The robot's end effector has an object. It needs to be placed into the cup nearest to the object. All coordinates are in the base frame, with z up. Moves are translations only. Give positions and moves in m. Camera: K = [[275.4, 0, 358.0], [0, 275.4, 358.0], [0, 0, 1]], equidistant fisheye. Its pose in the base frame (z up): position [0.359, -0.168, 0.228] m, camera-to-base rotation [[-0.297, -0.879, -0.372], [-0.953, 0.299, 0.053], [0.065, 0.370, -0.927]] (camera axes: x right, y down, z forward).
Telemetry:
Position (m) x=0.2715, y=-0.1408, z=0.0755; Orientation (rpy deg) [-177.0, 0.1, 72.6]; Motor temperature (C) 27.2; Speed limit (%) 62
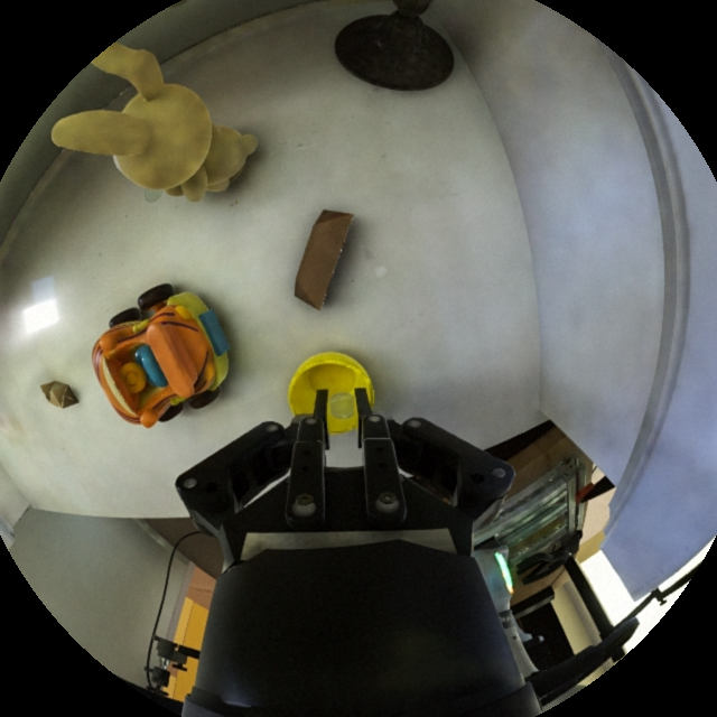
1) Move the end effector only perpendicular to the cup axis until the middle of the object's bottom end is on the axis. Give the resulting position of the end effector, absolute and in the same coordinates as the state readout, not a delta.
x=0.2745, y=-0.1336, z=0.0755

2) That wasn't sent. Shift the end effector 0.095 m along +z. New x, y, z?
x=0.2715, y=-0.1408, z=0.1705
